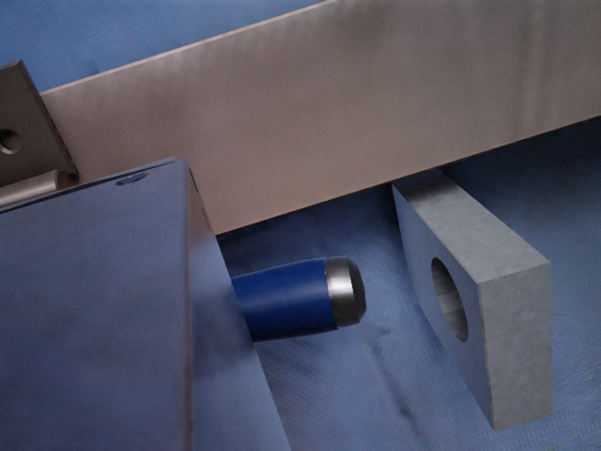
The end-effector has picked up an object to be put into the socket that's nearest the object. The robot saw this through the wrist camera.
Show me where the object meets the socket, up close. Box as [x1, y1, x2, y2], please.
[150, 110, 480, 440]
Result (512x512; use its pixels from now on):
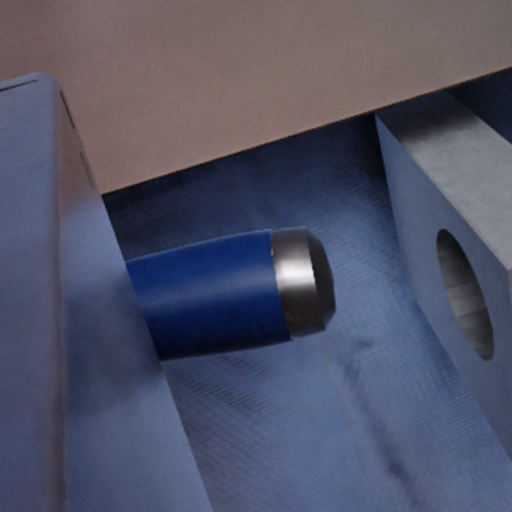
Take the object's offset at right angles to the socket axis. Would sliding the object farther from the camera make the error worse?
No
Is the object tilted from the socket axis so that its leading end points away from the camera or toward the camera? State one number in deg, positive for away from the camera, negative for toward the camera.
-5
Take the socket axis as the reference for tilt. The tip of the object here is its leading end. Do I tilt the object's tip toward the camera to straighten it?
No.
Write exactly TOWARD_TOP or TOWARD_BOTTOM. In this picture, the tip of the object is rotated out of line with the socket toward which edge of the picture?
TOWARD_BOTTOM
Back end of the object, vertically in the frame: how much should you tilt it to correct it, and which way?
6°, down
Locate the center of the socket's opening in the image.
(463, 294)
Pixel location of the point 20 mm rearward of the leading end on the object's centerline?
(248, 290)
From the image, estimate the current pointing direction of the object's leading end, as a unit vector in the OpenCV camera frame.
[0.97, -0.20, -0.12]
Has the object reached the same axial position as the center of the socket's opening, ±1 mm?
no
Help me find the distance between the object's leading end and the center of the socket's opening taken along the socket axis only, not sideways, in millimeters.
27.6 mm
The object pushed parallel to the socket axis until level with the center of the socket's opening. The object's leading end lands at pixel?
(448, 241)
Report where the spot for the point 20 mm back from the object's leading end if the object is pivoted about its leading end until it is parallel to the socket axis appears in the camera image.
(250, 299)
